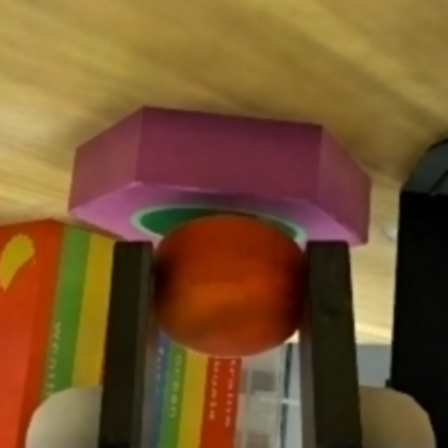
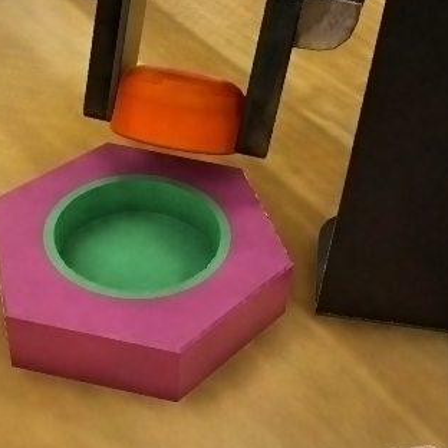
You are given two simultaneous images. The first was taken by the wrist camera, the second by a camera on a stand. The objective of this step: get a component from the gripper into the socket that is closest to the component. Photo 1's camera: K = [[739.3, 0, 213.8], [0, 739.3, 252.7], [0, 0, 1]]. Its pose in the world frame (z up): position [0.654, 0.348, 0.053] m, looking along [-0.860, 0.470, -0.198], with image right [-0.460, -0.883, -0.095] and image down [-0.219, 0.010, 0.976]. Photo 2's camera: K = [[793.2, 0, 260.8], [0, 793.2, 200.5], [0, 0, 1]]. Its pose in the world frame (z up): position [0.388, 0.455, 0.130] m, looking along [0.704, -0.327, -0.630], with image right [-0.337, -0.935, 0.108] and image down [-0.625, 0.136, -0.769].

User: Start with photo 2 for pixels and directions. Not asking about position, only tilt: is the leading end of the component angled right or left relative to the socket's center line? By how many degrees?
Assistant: Left, 7.6°

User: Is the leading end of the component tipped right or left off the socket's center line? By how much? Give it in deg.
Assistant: Left, 7.6°

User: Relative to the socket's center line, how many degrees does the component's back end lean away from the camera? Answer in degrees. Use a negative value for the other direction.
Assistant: 26.6

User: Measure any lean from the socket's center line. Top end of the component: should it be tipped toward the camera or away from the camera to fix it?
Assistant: toward

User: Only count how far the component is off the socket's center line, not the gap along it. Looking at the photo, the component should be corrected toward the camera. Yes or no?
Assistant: Yes

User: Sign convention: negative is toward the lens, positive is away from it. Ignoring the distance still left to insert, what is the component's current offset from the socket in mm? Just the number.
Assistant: 18.3
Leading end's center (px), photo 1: [229, 263]
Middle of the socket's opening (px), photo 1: [218, 229]
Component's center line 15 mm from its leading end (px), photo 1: [226, 328]
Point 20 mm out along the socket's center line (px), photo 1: [209, 318]
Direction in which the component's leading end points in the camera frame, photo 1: [0.05, -0.78, 0.63]
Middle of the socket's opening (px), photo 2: [138, 231]
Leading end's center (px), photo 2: [174, 140]
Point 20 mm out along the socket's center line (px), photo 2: [139, 155]
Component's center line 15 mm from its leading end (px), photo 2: [186, 73]
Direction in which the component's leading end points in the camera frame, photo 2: [-0.19, 0.96, 0.20]
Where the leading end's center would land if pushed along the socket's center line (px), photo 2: [173, 179]
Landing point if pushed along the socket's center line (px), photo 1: [234, 208]

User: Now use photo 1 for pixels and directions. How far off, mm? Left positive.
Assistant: -3.0 mm
